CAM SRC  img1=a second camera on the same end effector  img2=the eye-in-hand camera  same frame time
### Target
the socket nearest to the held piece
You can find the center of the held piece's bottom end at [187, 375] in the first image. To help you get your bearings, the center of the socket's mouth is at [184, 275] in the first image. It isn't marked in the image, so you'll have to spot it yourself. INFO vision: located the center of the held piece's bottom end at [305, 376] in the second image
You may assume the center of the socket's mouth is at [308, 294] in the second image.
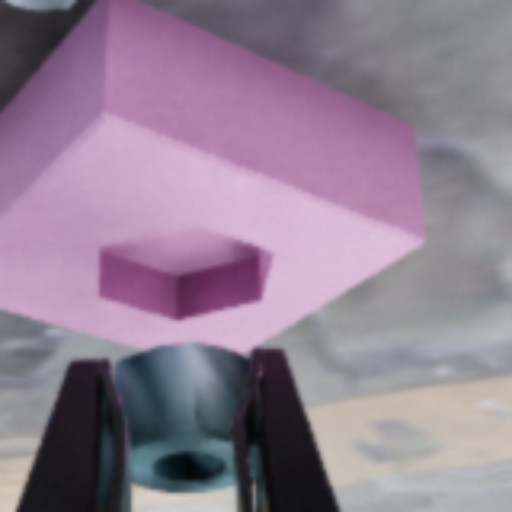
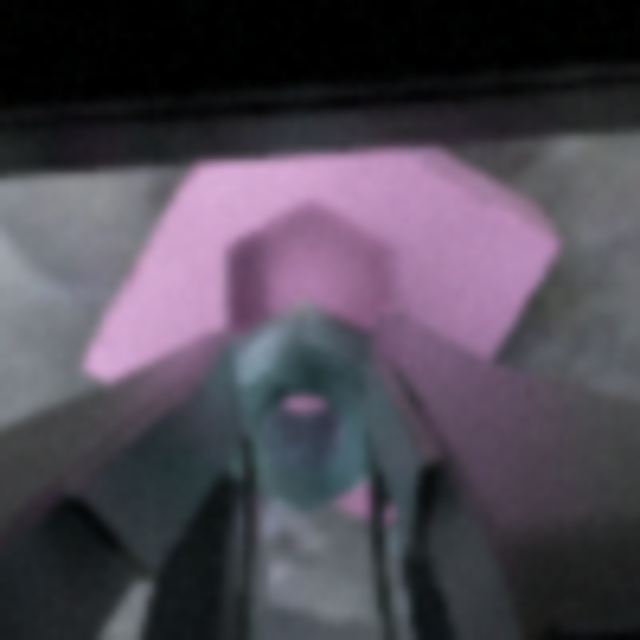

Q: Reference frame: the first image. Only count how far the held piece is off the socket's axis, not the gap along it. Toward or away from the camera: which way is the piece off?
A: Toward the camera
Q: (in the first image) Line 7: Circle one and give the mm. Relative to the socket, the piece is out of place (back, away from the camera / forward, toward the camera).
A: Forward, toward the camera, 3.2 mm
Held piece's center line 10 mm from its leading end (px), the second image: [303, 428]
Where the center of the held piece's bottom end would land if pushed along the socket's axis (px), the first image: [187, 262]
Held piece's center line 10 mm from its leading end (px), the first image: [188, 458]
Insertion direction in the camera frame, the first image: [-0.02, -0.88, 0.47]
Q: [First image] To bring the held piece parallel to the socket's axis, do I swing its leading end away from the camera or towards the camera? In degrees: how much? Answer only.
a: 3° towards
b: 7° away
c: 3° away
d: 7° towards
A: a
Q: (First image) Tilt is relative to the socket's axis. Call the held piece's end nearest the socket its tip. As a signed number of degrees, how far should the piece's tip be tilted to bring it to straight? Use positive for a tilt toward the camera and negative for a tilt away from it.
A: +3°
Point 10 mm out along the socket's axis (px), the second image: [307, 329]
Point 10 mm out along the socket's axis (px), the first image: [183, 350]
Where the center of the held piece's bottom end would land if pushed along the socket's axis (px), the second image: [306, 320]
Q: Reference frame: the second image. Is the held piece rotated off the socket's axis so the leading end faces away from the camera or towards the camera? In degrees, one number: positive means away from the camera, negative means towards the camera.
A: -3
